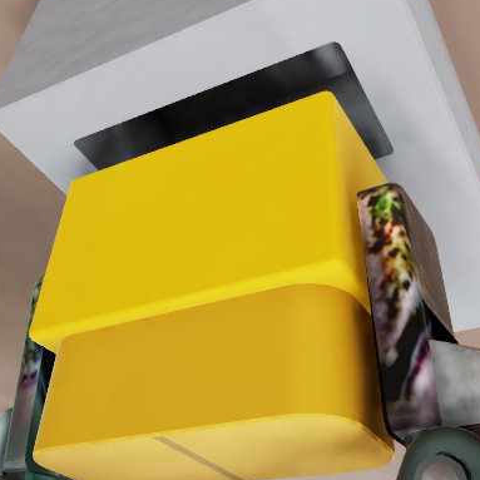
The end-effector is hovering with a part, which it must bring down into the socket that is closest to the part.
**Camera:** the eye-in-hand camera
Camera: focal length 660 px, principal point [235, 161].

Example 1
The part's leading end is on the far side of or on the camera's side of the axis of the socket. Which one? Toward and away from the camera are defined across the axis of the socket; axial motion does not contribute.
Far side
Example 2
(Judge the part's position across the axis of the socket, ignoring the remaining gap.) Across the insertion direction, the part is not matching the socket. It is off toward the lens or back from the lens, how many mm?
Back from the lens, 0.8 mm.
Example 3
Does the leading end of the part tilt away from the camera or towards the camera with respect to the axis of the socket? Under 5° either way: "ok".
ok
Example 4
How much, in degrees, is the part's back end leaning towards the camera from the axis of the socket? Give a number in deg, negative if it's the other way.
-4.0
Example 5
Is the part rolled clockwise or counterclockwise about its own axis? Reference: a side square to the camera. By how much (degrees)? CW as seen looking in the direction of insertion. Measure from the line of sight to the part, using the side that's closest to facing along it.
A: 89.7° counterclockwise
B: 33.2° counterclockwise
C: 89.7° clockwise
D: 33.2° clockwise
B
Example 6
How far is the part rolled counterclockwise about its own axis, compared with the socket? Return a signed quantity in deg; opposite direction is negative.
+1.2
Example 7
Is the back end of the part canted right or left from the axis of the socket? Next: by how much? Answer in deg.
Right, 0.9°
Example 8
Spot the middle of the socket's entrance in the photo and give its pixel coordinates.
[231, 147]
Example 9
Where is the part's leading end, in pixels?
[226, 182]
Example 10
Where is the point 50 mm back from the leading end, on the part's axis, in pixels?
[207, 417]
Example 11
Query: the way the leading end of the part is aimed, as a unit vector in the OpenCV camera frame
[0.05, -0.77, 0.64]
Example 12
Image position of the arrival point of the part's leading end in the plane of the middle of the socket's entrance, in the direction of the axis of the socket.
[229, 149]
